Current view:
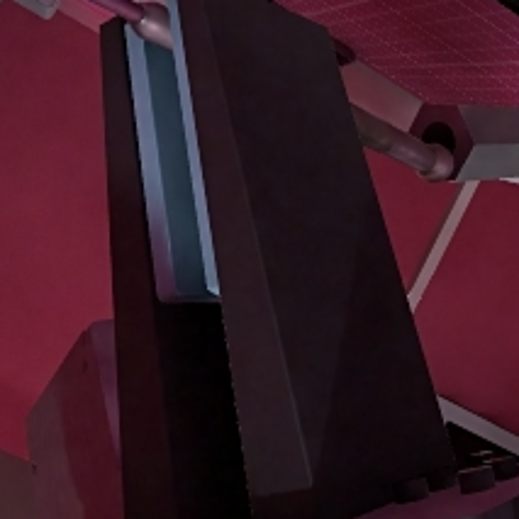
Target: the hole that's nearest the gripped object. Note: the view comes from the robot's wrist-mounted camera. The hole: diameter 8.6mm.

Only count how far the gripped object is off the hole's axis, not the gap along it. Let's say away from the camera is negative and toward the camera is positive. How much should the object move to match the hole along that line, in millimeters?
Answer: -2 mm

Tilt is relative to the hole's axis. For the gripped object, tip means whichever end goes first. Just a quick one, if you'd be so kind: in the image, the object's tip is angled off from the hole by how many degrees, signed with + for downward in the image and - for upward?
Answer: +15°

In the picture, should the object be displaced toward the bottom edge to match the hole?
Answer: No

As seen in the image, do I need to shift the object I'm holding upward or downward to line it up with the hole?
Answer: upward

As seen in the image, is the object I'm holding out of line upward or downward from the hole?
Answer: downward

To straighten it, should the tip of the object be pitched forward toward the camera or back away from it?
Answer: The tip should be pitched forward toward the camera.
